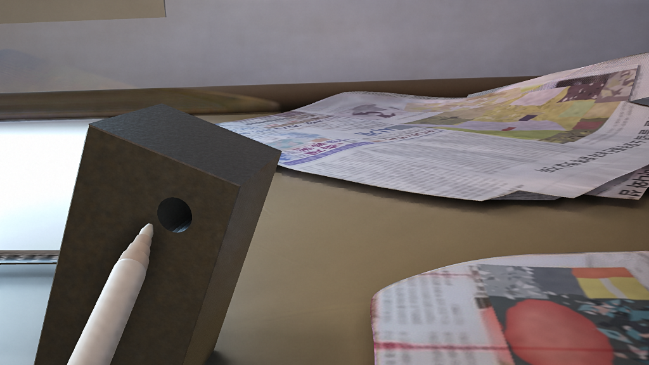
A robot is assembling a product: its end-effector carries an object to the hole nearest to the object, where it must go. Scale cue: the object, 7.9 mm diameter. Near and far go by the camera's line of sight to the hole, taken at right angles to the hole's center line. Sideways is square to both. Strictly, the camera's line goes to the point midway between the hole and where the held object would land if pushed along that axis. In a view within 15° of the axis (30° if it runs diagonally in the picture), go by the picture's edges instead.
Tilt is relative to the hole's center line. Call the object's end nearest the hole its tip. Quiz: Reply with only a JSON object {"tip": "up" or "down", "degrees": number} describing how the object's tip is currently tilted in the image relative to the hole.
{"tip": "up", "degrees": 21}

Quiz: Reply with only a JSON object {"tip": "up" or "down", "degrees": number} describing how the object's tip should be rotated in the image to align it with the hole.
{"tip": "down", "degrees": 21}

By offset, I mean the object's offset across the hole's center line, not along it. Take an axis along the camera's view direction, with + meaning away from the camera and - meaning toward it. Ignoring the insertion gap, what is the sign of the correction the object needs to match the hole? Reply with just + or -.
-

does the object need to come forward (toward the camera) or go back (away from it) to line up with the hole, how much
forward, 6.3 mm
